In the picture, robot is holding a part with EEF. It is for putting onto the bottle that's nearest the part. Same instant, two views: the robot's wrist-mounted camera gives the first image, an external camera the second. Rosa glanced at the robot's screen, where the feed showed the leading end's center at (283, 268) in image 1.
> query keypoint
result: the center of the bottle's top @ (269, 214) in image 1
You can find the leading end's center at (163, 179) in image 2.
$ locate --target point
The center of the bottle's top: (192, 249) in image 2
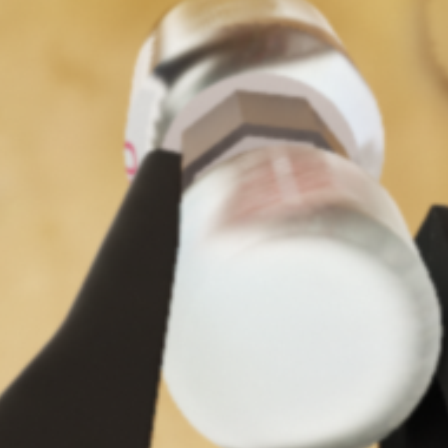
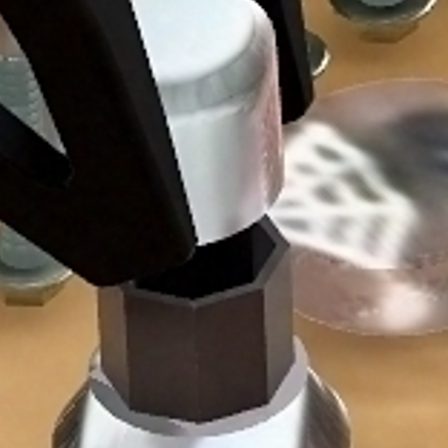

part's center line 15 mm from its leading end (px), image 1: (297, 324)
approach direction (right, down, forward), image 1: [-0.08, -0.26, 0.96]
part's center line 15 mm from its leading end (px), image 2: (158, 68)
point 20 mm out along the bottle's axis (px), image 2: (185, 102)
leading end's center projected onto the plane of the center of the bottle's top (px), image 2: (167, 251)
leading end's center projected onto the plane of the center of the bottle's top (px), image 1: (277, 237)
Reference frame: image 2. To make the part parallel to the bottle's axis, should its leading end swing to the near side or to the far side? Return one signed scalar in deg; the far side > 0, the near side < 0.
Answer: 0
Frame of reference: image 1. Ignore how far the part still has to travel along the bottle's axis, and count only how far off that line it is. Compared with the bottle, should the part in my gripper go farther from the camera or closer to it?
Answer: It should go closer to the camera.
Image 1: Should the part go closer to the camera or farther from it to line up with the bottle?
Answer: Closer
